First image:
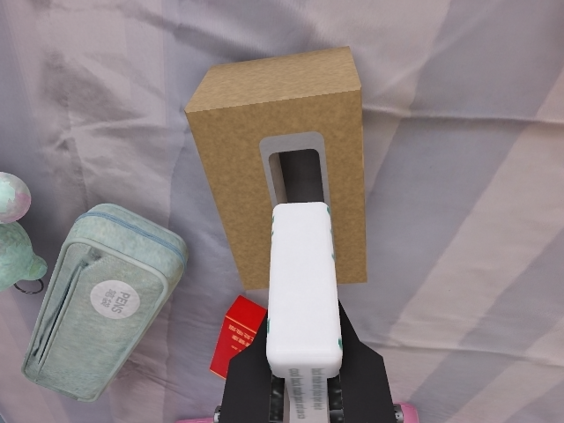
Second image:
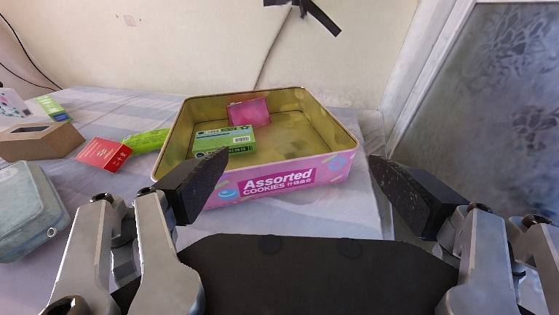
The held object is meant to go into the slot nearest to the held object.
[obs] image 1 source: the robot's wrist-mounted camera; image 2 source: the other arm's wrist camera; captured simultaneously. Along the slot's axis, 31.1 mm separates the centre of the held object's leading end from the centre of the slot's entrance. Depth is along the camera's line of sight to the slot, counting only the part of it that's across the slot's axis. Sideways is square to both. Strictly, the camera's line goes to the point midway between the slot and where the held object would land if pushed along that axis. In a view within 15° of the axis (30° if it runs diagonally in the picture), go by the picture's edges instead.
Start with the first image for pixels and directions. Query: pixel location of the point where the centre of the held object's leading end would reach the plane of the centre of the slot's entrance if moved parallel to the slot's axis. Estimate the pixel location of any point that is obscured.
(304, 202)
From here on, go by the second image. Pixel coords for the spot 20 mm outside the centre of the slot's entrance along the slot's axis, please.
(20, 120)
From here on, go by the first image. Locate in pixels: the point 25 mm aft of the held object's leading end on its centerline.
(305, 315)
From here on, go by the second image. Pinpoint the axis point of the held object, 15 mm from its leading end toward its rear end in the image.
(6, 107)
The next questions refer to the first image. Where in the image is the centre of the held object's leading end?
(304, 253)
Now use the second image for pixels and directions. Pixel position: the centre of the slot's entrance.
(30, 129)
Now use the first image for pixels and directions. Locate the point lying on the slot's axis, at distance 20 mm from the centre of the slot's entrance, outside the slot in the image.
(301, 240)
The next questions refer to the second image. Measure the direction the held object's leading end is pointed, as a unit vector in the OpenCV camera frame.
[-0.14, 0.76, 0.63]
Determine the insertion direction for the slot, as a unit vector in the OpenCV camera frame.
[0.02, 0.76, 0.65]
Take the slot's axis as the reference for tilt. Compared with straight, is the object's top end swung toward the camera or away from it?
The top end is swung toward the camera.
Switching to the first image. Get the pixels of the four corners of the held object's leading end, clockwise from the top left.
(273, 201), (327, 198), (326, 292), (286, 293)
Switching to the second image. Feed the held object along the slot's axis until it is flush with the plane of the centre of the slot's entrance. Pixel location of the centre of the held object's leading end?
(29, 129)
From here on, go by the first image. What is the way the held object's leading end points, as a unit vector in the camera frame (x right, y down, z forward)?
[0.02, -0.73, 0.68]
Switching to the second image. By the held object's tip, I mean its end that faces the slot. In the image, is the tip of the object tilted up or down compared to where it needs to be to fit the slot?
down
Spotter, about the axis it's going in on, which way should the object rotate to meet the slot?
Counterclockwise
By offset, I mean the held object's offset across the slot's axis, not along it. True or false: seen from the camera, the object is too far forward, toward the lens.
False
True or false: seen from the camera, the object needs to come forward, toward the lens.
True
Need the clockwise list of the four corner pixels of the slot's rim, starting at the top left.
(8, 133), (19, 127), (50, 125), (41, 131)
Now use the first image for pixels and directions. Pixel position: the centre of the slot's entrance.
(301, 209)
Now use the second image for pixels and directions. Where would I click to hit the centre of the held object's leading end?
(13, 114)
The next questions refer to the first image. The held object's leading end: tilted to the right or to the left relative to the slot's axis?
left
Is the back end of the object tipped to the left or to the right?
right
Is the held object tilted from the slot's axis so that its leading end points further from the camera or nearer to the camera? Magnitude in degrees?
9° nearer
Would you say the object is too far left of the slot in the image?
No
